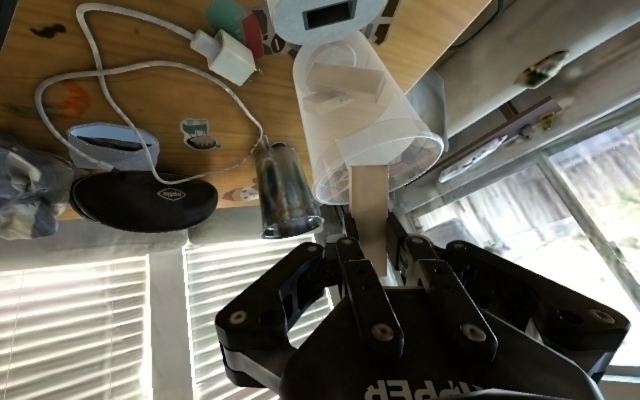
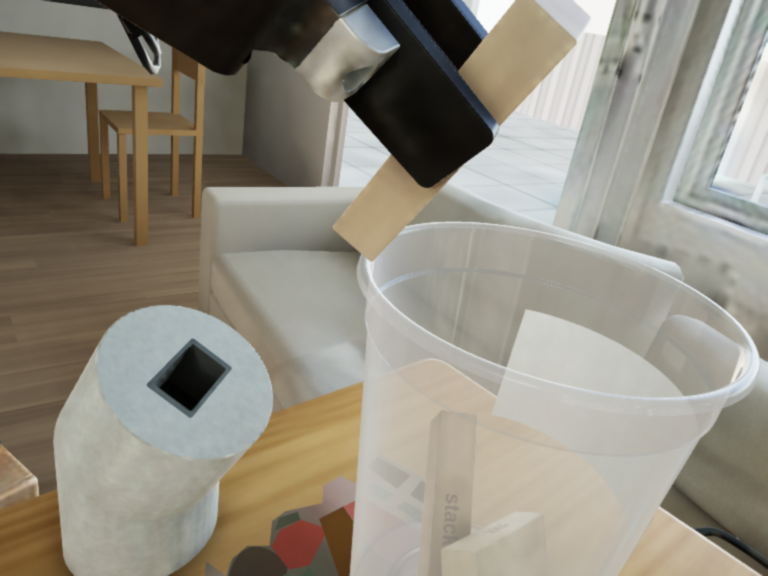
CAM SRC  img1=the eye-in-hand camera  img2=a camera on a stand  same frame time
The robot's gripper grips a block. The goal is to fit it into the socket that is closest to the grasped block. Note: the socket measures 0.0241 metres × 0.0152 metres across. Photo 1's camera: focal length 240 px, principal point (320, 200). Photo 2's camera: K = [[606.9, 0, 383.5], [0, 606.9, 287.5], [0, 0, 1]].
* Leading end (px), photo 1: (367, 165)
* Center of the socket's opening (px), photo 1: (329, 15)
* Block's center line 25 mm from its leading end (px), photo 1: (367, 203)
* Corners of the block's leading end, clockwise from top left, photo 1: (348, 165), (382, 164), (388, 165), (351, 166)
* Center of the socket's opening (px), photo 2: (191, 376)
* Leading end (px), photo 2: (368, 226)
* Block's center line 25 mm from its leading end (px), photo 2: (419, 168)
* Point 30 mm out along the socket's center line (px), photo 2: (230, 323)
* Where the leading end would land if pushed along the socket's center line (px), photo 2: (237, 386)
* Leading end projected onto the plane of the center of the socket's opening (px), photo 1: (343, 26)

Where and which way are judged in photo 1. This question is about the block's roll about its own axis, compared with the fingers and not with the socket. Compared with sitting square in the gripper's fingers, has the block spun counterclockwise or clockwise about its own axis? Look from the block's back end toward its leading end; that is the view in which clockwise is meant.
Clockwise

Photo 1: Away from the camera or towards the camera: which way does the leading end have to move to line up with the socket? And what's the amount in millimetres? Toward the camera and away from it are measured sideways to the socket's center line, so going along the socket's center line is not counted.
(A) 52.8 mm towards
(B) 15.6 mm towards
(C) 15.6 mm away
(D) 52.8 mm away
B

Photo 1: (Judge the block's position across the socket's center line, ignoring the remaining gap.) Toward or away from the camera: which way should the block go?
Toward the camera

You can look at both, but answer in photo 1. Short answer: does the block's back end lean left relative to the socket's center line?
Yes

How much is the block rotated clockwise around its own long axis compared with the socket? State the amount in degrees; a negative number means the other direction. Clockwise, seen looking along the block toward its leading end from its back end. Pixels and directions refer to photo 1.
+2
